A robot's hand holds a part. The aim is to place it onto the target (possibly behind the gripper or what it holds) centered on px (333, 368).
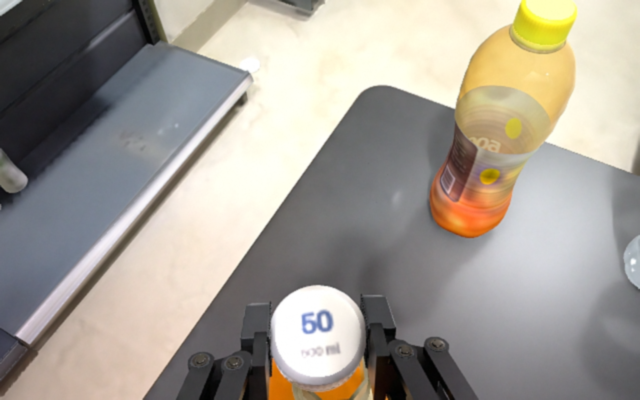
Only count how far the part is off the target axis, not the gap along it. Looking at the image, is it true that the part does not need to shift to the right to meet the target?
No

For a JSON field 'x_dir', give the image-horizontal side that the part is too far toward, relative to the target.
left

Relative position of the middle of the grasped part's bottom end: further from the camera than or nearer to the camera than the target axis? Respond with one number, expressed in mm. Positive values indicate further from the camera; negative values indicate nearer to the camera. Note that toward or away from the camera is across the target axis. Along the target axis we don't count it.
5.8

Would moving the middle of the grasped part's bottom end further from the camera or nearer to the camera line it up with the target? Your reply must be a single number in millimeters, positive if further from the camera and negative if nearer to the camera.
-5.8

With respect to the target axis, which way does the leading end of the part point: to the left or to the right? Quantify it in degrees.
Left, 1°

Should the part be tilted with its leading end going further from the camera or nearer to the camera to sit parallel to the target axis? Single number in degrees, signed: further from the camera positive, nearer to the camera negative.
-7
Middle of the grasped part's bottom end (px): (317, 343)
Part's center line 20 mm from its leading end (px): (317, 332)
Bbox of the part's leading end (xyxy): [272, 299, 362, 392]
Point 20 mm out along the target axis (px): (334, 352)
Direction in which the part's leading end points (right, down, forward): [-0.01, 0.44, 0.90]

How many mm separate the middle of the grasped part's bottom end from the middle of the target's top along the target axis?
Unclear when looking along the axis: probably 9 to 29 mm. A look from the side would settle it.
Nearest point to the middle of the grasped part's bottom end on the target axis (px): (333, 359)
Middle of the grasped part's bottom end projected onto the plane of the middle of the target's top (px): (318, 353)
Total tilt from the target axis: 7°
